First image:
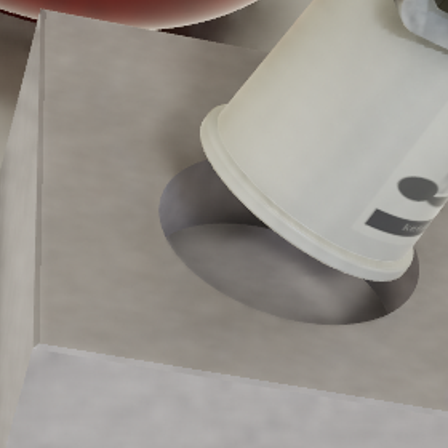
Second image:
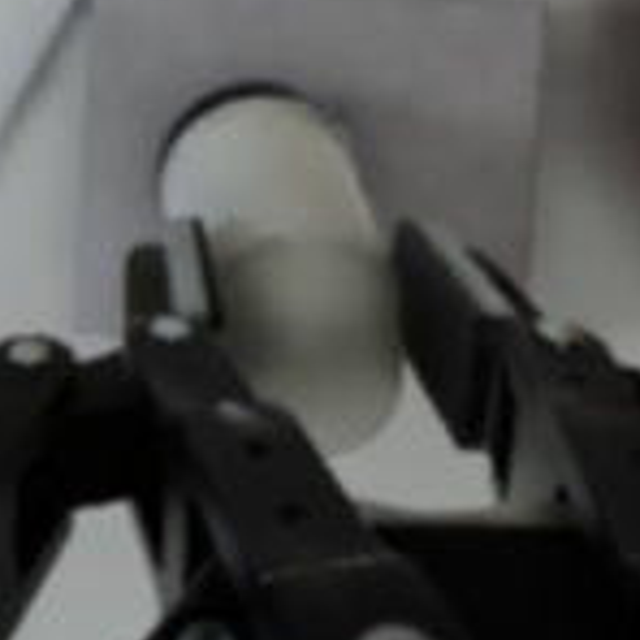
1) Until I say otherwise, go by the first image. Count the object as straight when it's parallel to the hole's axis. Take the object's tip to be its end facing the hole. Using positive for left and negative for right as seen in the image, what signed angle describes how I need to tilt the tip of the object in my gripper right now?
-17°
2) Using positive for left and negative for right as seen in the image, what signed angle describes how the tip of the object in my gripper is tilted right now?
17°
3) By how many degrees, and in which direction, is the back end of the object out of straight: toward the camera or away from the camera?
12°, away from the camera
